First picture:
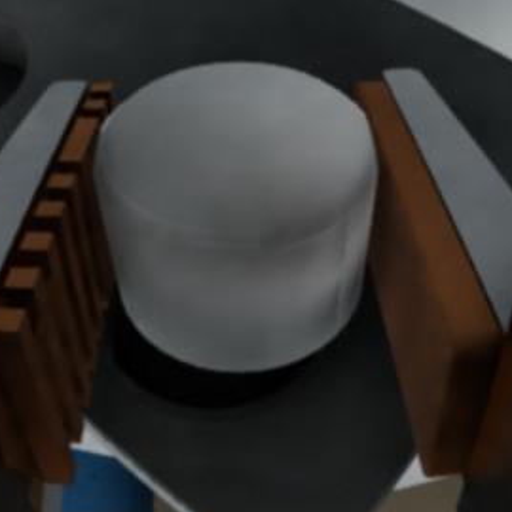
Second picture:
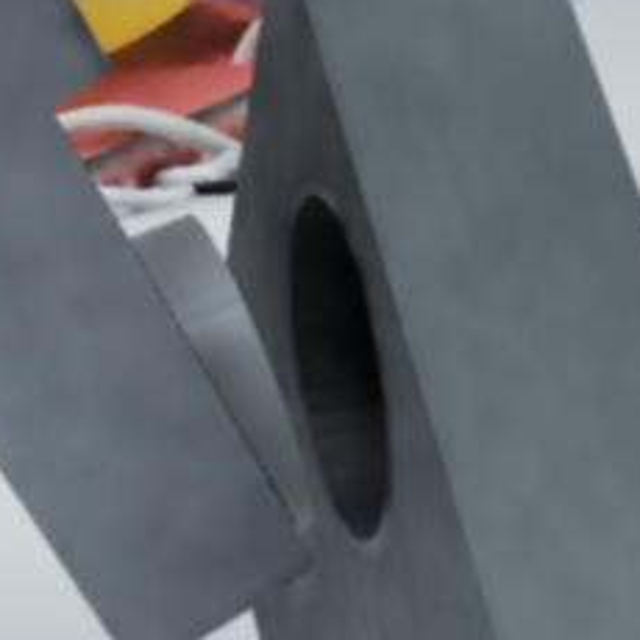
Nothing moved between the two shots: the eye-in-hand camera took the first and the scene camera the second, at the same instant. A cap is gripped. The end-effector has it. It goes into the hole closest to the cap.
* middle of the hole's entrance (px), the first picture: (212, 296)
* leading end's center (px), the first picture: (240, 269)
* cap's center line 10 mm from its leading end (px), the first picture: (237, 203)
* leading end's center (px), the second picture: (249, 371)
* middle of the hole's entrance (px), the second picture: (336, 369)
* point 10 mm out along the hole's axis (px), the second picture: (209, 390)
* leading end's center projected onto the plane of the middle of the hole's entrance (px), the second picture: (325, 359)
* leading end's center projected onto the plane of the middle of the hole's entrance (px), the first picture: (241, 294)
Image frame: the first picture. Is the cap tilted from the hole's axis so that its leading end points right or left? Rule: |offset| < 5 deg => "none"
none
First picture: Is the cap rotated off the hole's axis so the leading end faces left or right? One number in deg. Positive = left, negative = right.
-0.2
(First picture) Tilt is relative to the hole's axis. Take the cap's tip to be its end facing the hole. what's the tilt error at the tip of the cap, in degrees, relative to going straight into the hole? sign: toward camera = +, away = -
+12.6°
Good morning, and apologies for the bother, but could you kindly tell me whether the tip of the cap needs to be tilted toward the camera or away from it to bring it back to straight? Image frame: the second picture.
Away
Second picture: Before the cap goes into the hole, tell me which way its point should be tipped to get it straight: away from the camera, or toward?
Away
